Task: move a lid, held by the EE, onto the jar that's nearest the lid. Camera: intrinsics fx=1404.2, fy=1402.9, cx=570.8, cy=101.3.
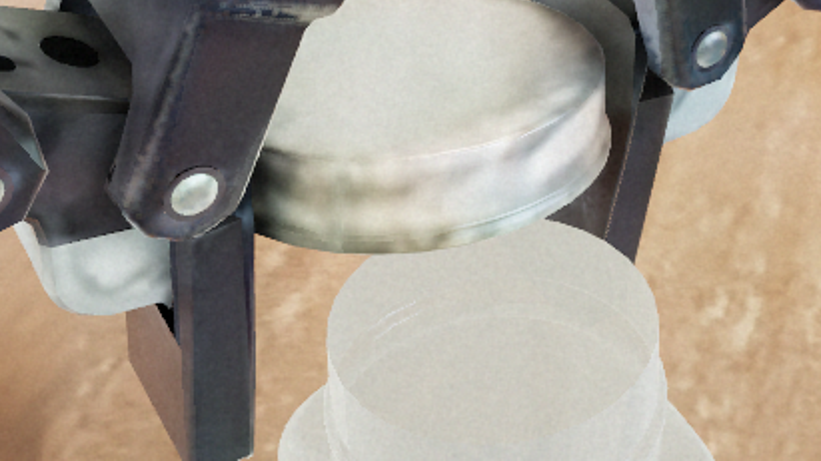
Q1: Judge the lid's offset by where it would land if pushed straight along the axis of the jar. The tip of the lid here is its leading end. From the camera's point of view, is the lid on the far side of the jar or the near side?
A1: The far side
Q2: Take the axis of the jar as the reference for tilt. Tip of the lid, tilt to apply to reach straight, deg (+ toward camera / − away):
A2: -6.9°
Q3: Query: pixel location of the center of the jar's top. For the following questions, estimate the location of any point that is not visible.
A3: (493, 317)
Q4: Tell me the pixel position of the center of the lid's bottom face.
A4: (407, 147)
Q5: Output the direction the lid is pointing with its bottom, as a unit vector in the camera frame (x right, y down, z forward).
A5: [0.02, 0.90, 0.44]
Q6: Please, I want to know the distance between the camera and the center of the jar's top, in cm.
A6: 15.6 cm
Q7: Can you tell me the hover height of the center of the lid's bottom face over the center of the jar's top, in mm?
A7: 14
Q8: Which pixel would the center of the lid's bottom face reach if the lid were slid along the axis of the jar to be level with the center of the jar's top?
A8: (415, 248)
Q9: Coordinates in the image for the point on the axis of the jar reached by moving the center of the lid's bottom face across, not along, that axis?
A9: (489, 213)
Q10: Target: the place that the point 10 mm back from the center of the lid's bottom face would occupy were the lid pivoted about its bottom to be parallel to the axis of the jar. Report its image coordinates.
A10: (402, 71)
